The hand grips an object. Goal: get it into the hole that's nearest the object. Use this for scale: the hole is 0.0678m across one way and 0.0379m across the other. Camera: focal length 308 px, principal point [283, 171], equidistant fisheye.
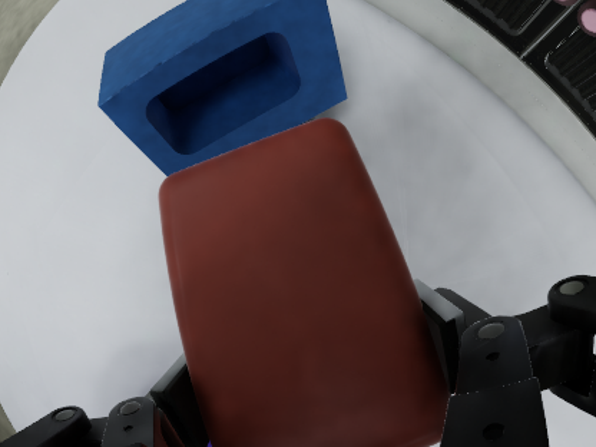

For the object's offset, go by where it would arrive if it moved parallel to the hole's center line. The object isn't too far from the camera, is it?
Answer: Yes, it is.
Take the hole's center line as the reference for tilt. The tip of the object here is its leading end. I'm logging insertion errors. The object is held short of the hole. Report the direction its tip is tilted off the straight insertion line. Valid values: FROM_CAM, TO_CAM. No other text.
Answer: TO_CAM
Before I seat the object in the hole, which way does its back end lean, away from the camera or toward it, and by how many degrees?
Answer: Away from the camera, by 10 degrees.
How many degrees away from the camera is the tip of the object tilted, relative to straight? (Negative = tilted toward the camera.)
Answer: -10°
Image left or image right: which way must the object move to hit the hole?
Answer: Image right
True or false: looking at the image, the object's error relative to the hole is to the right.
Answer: False
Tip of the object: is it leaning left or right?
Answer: Right.
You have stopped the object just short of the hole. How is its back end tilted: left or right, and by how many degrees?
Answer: Left, 11°
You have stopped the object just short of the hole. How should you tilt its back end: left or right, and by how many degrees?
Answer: Right, 11°
